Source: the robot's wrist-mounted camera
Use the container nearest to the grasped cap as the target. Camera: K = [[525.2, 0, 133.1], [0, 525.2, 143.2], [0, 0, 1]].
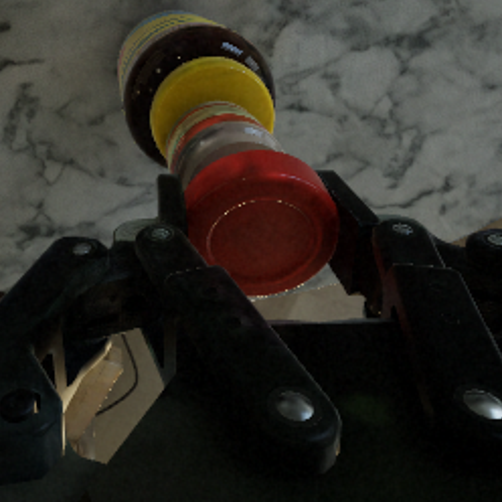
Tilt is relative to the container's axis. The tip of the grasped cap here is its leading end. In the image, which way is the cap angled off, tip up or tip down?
Tip up
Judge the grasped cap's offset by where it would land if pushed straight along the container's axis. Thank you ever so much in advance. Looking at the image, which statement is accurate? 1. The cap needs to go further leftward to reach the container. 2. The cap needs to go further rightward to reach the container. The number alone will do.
2
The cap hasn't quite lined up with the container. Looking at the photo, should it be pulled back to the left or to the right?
It should be pulled back to the right.
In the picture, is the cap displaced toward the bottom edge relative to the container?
No
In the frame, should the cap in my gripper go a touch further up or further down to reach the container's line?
down
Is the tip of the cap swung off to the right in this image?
Yes.
